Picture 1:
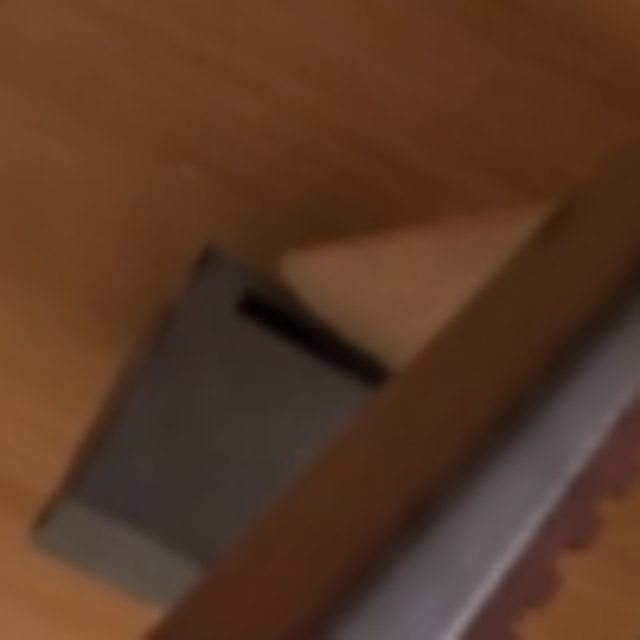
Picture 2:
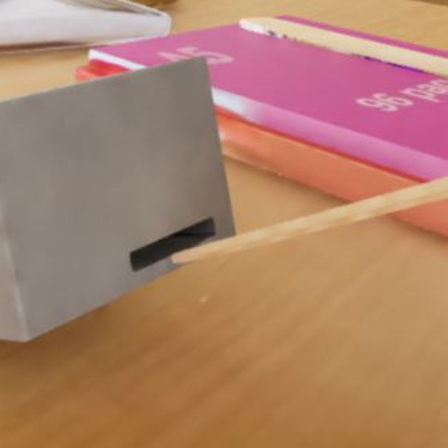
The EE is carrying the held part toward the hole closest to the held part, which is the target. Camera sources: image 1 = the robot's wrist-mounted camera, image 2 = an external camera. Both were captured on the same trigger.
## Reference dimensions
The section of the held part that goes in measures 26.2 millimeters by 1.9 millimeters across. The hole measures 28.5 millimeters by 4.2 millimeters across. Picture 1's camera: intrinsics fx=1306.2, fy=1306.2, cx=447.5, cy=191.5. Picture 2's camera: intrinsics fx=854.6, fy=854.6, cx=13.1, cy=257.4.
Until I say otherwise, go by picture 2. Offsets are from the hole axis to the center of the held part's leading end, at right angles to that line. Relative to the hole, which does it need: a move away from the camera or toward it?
toward
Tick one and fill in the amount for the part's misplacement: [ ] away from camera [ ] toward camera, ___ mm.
Away from camera, 2.7 mm
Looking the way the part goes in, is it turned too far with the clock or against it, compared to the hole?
With it
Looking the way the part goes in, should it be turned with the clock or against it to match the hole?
Against it
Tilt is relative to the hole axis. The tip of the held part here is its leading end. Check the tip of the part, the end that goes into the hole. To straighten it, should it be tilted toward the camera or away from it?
Toward the camera
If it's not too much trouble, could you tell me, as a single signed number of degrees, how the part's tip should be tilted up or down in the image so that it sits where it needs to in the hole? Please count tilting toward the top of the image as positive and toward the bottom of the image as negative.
+11°
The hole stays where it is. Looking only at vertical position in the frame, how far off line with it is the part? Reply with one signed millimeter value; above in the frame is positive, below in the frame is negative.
-2.6 mm
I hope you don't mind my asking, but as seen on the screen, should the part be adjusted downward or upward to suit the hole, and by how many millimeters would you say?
Upward, 2.6 mm
